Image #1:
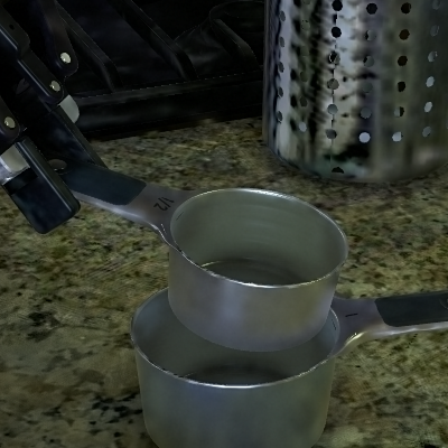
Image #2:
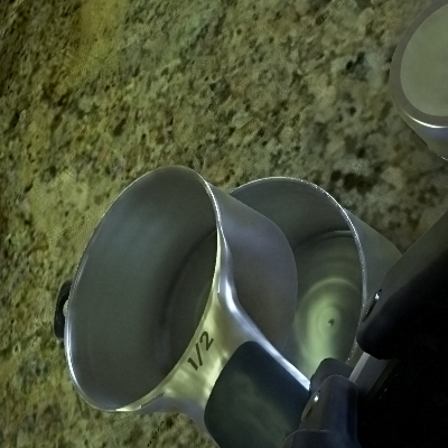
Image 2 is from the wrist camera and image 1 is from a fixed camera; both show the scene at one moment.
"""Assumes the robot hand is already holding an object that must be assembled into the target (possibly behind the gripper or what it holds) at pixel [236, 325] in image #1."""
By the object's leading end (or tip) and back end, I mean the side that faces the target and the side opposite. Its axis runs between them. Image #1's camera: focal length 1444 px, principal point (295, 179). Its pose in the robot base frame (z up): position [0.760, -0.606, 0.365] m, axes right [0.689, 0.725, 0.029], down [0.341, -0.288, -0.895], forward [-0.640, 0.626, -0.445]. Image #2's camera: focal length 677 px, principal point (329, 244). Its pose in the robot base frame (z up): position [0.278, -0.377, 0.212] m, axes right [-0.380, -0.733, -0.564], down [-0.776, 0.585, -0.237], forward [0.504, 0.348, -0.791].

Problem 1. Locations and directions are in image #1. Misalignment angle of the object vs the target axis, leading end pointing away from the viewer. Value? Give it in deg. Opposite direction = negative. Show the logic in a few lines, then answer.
Leading end at (247, 305)
30 mm back along its center line: (257, 244)
If it were straight, that would be at (248, 241)
The difference has a component of 2.1 px toward the viewer
At about 1.21 px/mm, that's 2.1 / 1.21 = 1.7 mm
Its back end leans asin(1.7 / 30) = 3° that way, so its leading end points away from the viewer
Answer: 3
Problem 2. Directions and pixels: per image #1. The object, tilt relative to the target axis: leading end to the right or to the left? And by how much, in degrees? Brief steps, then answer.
Leading end at (247, 305)
30 mm back along its center line: (257, 244)
If it were straight, that would be at (248, 241)
The difference has a component of 8.9 px to the right
At about 2.49 px/mm, that's 8.9 / 2.49 = 3.6 mm
Its back end leans asin(3.6 / 30) = 7° that way, so its leading end points to the left
Answer: left, 7 degrees
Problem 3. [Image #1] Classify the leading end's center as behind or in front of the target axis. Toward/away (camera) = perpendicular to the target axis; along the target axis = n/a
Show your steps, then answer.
Image #1: leading end at (247, 305), target at (236, 325)
Image #2: leading end at (225, 310), target at (253, 302)
Let g be the gap along the axis, d the offset away from image #1's camera, and s the offset to the right in image #1
s ≈ 4.4 mm
In image #1 it looks 8.4 mm out along the axis: 0.85 g + 0.53 d = 8.4
In image #2 it looks 4.9 mm across the axis (down is positive): 1.0 d + 0.05 s = 4.9
Solving: g = 7.0 mm, d = 4.7 mm
Answer: behind
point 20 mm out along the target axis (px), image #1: (236, 283)
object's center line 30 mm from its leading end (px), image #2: (148, 286)
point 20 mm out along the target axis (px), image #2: (210, 290)
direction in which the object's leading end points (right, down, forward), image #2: [0.64, 0.30, 0.70]
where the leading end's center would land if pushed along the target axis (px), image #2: (240, 314)
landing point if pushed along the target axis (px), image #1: (247, 319)
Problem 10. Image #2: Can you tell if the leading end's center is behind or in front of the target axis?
behind
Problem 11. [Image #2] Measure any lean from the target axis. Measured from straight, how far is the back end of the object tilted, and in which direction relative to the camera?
7°, away from the camera
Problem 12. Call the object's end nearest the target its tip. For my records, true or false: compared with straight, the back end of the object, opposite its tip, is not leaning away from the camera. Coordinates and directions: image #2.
False
